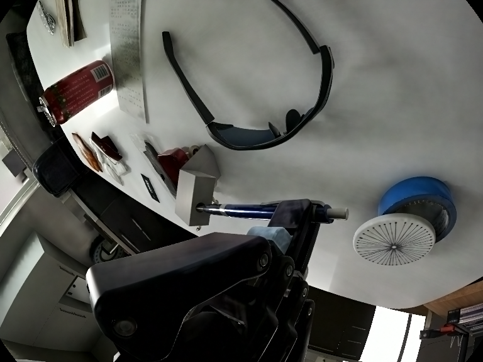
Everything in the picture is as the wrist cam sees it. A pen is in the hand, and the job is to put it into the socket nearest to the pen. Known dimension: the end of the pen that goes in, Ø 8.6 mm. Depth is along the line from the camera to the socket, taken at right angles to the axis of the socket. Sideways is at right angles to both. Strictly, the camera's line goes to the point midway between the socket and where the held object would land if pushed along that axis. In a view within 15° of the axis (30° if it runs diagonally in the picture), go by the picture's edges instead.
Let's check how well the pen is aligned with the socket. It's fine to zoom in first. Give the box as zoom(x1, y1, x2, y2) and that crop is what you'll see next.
zoom(160, 170, 260, 270)
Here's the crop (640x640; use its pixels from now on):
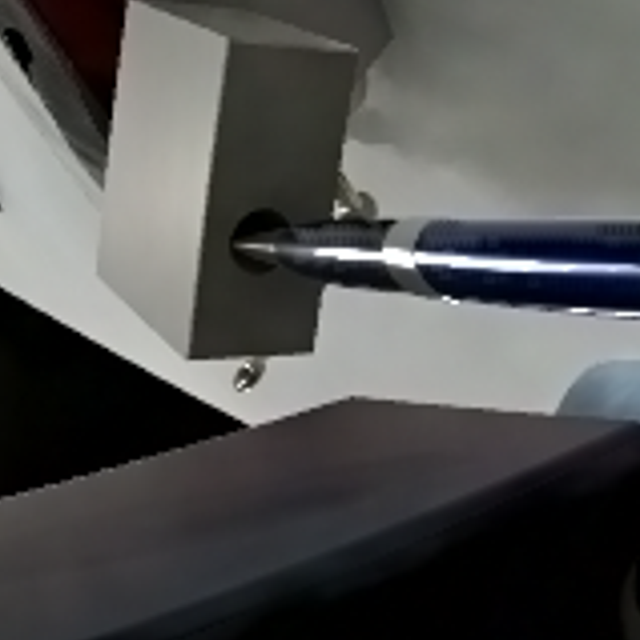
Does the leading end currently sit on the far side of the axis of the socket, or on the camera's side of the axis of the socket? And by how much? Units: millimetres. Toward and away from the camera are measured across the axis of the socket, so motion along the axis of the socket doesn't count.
Camera's side, 5 mm
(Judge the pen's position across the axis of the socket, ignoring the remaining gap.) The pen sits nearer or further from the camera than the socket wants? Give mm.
Nearer, 5 mm.
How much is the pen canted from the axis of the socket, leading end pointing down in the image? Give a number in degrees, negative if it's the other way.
15
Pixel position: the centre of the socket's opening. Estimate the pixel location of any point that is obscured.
[261, 241]
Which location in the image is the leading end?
[237, 244]
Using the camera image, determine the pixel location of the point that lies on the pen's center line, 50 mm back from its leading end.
[437, 257]
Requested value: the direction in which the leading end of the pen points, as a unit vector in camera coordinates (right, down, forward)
[-0.69, 0.07, 0.72]
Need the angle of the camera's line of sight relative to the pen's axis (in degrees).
31°
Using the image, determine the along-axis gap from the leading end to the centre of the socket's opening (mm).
2 mm
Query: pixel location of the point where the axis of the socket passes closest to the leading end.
[267, 245]
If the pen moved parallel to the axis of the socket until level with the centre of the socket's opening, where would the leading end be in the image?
[231, 240]
